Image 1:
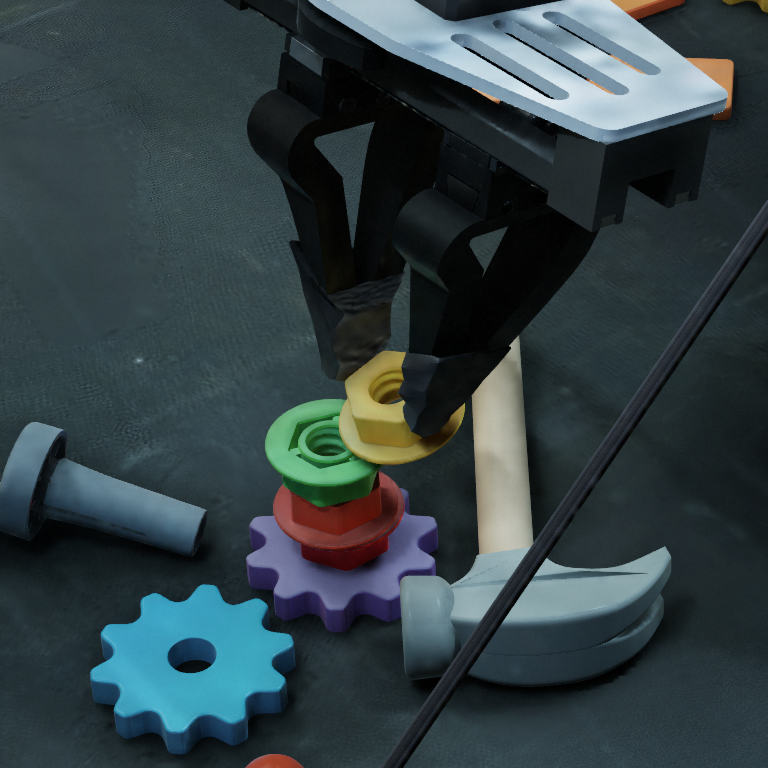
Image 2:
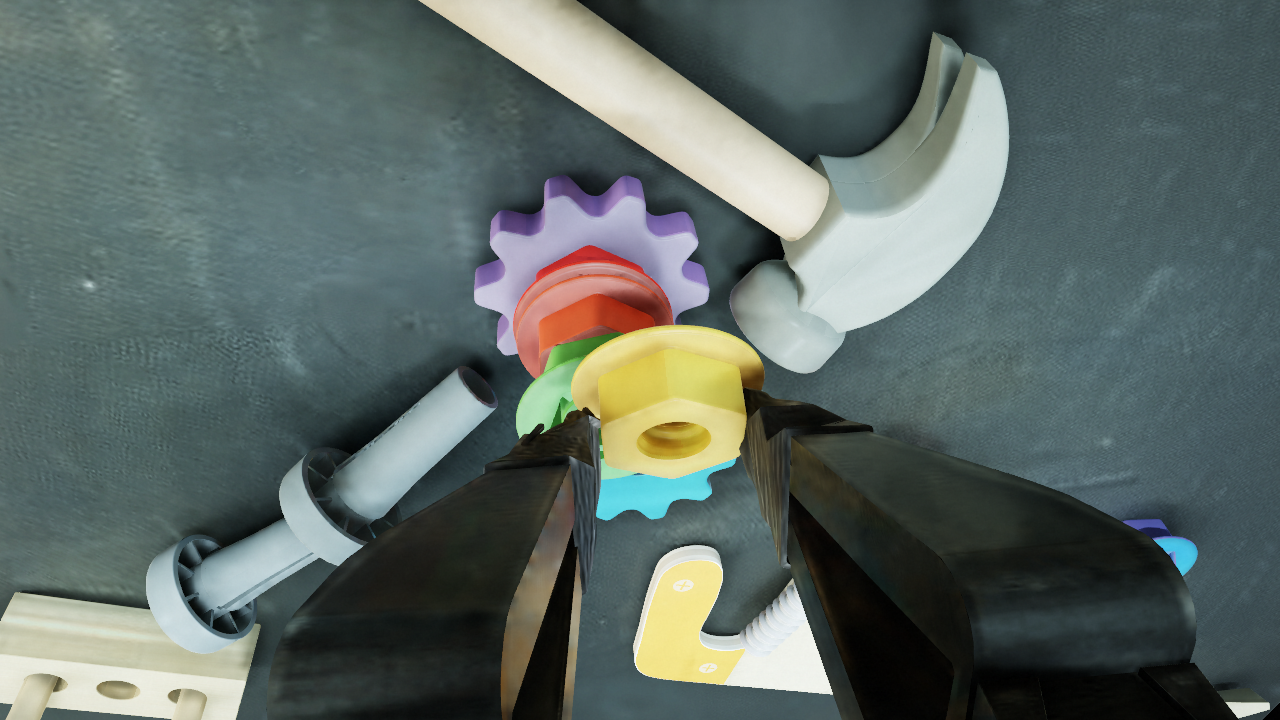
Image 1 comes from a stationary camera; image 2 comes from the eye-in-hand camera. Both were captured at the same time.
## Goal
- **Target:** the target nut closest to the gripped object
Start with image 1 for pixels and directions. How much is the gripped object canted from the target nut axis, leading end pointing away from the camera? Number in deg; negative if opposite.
6.2
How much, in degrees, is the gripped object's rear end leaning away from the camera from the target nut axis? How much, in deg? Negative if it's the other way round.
-6.2
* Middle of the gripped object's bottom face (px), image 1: (402, 416)
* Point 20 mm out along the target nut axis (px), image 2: (612, 504)
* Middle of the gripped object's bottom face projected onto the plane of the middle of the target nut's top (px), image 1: (403, 435)
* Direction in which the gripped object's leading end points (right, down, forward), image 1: [0.23, 0.66, 0.71]
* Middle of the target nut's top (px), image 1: (329, 439)
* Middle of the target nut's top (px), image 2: (604, 423)
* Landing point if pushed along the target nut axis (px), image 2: (663, 357)
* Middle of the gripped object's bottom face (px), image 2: (667, 381)
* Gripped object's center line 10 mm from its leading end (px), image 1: (393, 392)
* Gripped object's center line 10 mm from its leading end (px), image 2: (672, 429)
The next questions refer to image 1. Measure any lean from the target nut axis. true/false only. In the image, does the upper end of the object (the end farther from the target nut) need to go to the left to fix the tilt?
false
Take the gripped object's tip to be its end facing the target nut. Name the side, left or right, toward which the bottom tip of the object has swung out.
right
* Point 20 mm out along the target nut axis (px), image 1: (325, 382)
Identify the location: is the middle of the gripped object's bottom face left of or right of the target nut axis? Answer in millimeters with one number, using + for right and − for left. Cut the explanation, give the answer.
20
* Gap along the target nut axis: 7 mm
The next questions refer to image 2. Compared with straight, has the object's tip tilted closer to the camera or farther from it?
Closer to the camera.
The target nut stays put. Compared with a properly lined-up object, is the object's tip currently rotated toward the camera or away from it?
The tip is rotated 12.7° toward the camera.
